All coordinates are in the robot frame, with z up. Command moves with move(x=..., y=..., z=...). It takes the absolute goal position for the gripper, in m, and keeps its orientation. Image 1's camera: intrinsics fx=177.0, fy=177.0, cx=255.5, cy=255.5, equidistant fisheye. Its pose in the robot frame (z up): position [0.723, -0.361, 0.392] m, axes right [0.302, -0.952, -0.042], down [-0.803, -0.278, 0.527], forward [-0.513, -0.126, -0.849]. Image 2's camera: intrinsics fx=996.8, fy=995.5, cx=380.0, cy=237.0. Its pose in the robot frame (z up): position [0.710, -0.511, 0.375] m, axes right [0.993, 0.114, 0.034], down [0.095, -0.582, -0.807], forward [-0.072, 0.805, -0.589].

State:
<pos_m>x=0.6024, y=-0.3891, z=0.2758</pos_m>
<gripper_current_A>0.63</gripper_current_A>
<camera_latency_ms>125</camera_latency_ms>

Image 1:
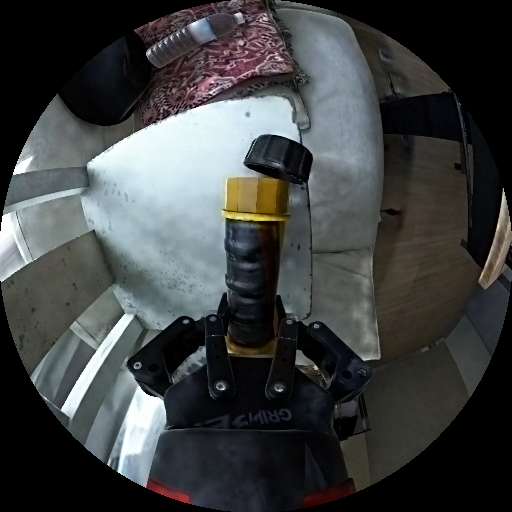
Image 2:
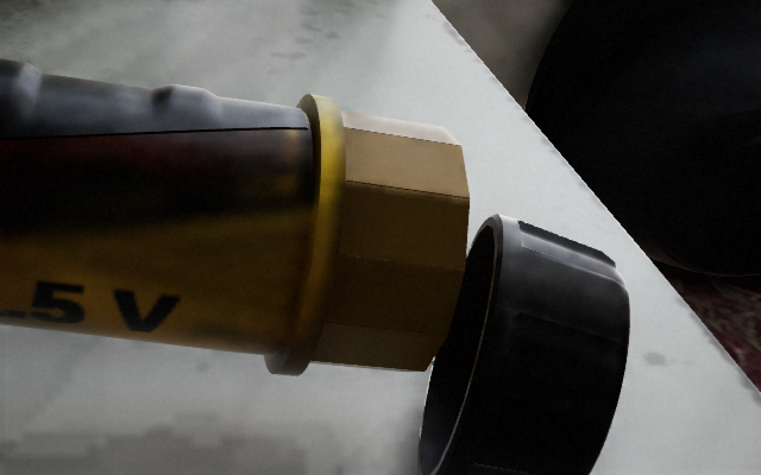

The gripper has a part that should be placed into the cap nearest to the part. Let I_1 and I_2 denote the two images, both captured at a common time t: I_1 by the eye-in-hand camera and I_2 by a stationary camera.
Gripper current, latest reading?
0.63 A

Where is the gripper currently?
x=0.6024, y=-0.3891, z=0.2758
